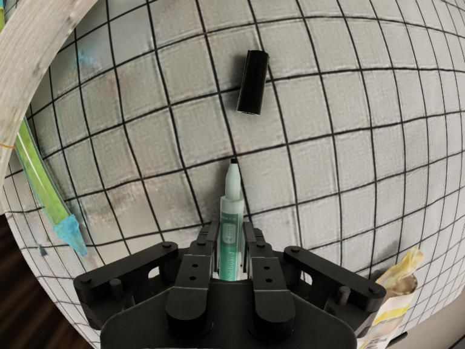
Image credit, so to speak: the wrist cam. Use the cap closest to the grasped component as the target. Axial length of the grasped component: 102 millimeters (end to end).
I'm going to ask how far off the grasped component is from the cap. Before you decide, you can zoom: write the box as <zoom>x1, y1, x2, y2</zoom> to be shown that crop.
<zoom>180, 80, 300, 200</zoom>
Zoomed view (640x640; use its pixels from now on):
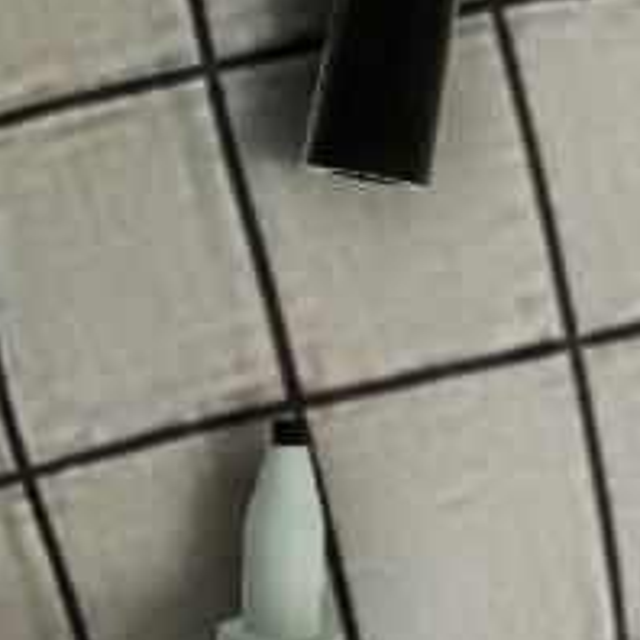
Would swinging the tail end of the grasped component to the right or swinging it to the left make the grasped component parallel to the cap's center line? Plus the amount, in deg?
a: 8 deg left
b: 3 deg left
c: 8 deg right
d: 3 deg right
a
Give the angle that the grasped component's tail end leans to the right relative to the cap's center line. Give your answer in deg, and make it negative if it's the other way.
+8
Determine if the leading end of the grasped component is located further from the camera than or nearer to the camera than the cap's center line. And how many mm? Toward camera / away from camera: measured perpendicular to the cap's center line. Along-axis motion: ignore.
Hard to tell from this view: probably between 18 mm nearer and 8 mm further. A closer look or another angle would help.
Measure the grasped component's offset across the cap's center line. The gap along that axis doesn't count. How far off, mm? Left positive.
4 mm
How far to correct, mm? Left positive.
-4 mm
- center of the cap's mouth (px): (366, 178)
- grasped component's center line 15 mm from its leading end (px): (284, 537)
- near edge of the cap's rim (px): (367, 176)
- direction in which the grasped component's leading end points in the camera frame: [0.04, -0.99, -0.16]
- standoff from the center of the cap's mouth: 31 mm
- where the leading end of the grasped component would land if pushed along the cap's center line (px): (332, 173)
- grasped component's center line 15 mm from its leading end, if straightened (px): (268, 533)
